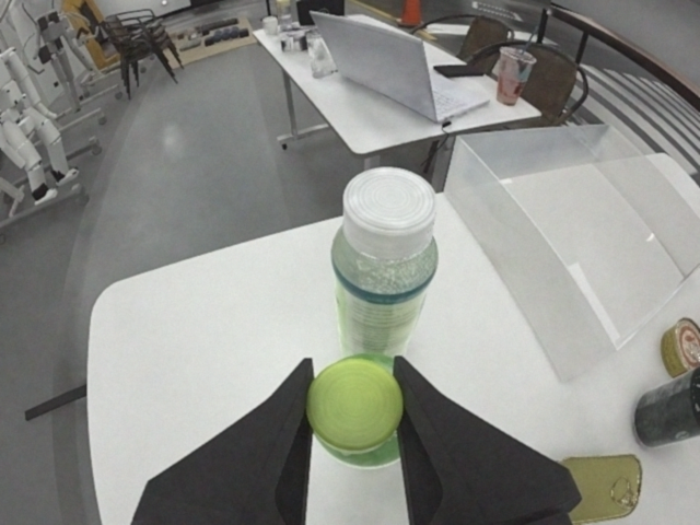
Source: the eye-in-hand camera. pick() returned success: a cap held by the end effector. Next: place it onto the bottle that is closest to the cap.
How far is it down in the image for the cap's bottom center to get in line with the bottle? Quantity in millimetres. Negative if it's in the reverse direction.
-9
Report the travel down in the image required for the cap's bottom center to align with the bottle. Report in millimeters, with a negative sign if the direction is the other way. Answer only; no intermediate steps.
-9
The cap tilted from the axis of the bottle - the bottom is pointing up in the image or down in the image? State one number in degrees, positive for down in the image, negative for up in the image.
+2
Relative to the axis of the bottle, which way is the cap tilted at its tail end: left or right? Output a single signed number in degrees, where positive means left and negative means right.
0
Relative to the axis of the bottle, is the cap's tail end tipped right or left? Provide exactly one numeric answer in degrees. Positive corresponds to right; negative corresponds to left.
0
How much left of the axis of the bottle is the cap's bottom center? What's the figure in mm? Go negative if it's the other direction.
+6
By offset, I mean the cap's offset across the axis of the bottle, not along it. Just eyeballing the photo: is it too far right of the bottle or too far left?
It's too far left.
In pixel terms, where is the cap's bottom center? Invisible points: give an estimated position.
x=354, y=409
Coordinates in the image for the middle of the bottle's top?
x=370, y=391
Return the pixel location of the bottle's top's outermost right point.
x=404, y=390
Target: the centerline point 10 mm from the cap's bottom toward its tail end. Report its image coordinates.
x=354, y=403
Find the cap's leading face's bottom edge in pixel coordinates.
x=354, y=453
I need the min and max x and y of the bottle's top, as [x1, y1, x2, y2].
[337, 360, 403, 423]
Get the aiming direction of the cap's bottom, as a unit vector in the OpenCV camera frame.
[0.02, 0.60, 0.80]
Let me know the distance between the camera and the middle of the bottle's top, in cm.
12.7 cm
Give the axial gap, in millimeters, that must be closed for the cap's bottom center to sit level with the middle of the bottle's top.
Unclear from nearly end-on: roughly 5 to 19 mm. A look from the side would settle it.
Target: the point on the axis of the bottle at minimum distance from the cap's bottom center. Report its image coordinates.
x=372, y=382
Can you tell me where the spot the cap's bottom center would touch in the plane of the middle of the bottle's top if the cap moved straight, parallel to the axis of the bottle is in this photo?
x=354, y=415
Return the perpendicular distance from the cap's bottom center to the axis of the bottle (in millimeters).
11 mm
